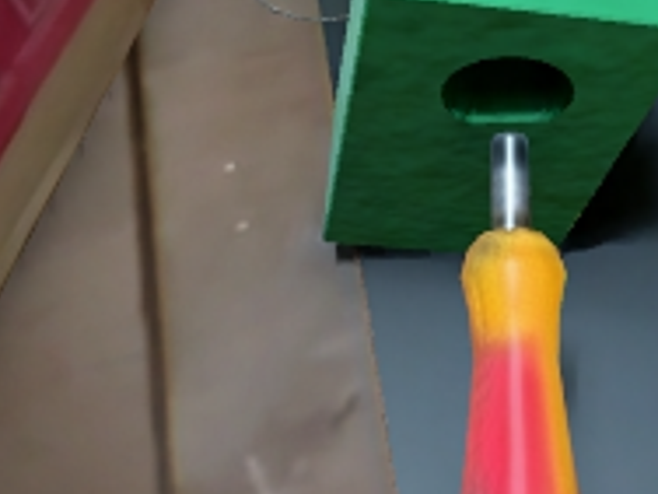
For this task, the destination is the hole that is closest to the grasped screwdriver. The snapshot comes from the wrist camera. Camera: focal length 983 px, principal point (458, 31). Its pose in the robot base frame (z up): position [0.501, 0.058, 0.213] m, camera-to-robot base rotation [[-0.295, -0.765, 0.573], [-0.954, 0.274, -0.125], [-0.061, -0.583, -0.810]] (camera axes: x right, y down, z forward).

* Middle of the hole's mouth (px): (507, 94)
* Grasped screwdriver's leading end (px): (508, 137)
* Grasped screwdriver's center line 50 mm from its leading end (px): (518, 466)
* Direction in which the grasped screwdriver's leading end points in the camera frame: [-0.01, -0.92, 0.39]
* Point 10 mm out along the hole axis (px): (508, 147)
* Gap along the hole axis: 6.9 mm
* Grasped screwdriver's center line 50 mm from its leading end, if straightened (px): (517, 457)
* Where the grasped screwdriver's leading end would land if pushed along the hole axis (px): (507, 101)
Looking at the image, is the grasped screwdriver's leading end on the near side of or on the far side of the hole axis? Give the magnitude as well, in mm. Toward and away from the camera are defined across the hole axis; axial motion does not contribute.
Far side, 2.2 mm
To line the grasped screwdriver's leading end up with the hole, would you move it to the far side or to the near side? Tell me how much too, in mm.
Near side, 2.2 mm
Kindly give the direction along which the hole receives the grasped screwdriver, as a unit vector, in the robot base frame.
[0.95, -0.30, 0.00]
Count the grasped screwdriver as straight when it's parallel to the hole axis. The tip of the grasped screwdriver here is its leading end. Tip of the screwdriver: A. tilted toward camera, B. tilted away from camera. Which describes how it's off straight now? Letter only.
A
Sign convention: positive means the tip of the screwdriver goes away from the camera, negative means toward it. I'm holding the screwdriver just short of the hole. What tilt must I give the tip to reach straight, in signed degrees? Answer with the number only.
13
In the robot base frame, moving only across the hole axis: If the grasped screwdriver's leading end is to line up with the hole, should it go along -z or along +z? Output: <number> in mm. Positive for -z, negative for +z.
-2.2
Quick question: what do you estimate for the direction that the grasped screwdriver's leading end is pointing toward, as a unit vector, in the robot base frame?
[0.93, -0.29, 0.22]
